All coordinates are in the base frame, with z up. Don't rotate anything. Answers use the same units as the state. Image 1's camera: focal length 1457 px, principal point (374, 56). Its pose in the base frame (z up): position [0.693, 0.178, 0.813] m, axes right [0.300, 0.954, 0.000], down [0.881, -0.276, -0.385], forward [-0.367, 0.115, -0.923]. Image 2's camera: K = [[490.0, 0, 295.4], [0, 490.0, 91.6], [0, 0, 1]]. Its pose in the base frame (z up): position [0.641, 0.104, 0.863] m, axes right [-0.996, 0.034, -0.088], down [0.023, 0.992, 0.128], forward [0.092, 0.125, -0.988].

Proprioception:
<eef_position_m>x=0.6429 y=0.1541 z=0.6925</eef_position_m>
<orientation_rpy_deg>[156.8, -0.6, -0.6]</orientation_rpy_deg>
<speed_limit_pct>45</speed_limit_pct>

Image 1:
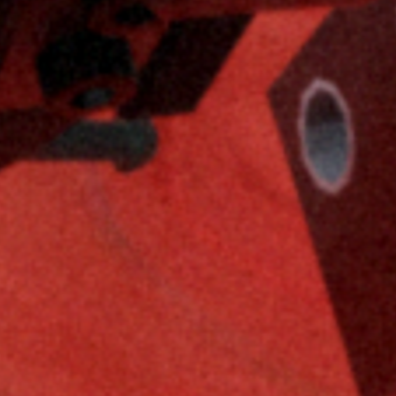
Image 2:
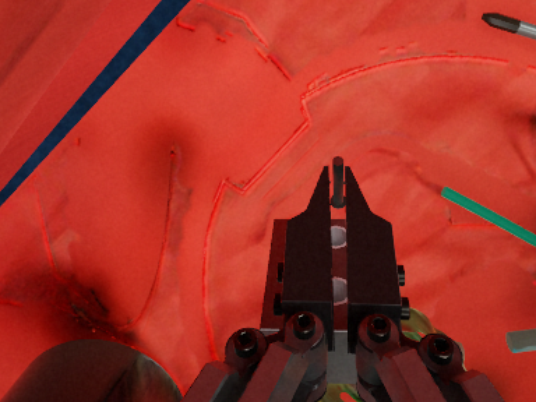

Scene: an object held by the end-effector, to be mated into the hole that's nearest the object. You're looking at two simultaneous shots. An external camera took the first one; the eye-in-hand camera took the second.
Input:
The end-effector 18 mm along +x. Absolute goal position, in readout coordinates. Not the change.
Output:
x=0.6609 y=0.1541 z=0.6925
